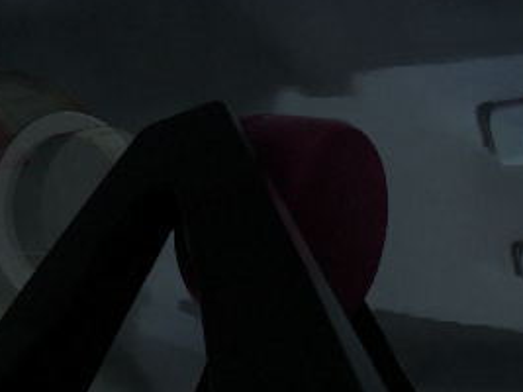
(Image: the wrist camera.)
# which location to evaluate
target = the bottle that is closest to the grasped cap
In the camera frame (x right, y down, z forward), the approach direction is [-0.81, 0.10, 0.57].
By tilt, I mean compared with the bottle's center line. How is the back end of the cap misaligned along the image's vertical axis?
Tilted down
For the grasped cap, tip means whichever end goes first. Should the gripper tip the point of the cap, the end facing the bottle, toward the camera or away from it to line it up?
Toward the camera
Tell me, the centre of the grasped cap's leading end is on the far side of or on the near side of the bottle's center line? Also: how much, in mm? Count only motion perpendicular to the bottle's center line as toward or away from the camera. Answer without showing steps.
13.1 mm to the far side
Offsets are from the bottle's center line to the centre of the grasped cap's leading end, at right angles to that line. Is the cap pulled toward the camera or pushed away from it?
pushed
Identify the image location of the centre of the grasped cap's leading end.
[247, 216]
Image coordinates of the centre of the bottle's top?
[112, 209]
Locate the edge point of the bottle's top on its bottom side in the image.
[116, 294]
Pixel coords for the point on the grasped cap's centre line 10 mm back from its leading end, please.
[303, 227]
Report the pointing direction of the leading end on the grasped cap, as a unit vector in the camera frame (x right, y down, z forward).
[-0.79, -0.08, 0.61]
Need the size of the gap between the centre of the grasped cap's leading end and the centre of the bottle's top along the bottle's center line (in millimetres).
15.3
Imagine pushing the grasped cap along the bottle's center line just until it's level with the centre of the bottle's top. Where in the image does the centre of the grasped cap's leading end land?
[174, 219]
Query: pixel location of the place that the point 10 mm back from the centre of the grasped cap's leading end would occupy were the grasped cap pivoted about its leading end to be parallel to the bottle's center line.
[304, 214]
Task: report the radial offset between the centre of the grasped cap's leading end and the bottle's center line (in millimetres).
13.3
